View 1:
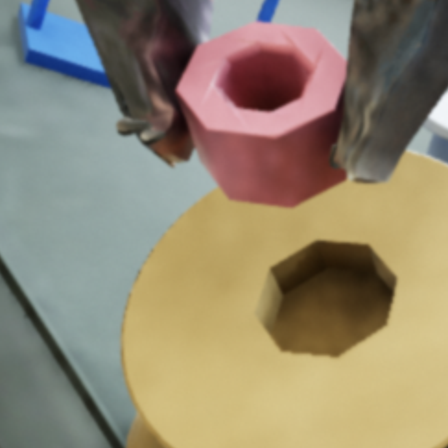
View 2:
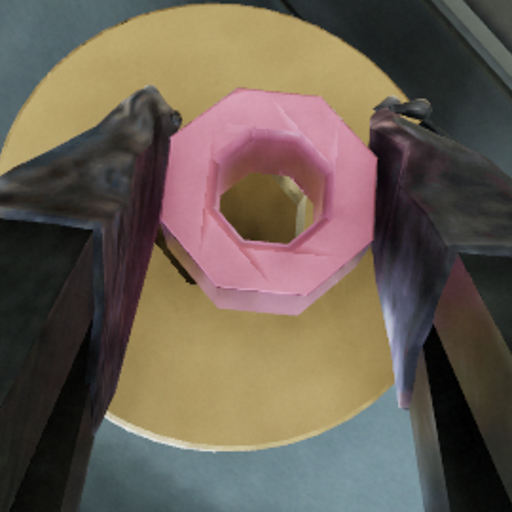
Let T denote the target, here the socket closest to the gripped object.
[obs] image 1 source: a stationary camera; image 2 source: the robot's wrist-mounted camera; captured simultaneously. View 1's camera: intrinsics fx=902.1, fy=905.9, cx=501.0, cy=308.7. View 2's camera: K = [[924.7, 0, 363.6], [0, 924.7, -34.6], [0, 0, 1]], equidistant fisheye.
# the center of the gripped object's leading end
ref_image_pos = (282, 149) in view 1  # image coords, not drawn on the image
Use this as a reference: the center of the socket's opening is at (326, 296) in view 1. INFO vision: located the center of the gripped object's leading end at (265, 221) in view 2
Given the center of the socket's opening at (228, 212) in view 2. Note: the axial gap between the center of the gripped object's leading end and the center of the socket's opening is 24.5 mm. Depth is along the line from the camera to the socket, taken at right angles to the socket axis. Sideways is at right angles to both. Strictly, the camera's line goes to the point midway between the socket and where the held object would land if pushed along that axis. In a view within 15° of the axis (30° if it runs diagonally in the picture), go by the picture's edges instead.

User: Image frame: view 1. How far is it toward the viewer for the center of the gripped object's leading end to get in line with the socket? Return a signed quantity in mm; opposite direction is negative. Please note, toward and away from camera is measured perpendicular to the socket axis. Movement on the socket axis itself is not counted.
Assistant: +7
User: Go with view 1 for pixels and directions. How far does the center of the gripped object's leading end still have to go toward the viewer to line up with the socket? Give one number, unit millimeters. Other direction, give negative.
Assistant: +7
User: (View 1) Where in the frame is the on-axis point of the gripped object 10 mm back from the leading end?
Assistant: (268, 94)
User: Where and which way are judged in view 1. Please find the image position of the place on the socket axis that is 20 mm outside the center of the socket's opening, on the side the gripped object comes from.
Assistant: (293, 213)
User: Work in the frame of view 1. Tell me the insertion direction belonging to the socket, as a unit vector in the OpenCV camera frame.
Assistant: [0.06, 0.54, 0.84]
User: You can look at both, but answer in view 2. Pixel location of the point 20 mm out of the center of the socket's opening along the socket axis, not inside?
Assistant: (245, 167)
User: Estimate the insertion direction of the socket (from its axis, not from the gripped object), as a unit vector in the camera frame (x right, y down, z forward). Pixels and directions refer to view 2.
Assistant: [-0.23, 0.50, 0.84]
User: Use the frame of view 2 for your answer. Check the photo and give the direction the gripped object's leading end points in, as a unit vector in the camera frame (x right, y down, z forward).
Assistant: [-0.14, 0.49, 0.86]
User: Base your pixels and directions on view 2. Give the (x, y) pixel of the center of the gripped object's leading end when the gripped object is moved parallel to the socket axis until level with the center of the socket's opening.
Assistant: (240, 266)
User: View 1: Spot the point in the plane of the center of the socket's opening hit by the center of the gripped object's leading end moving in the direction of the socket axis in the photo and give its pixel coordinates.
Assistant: (323, 256)
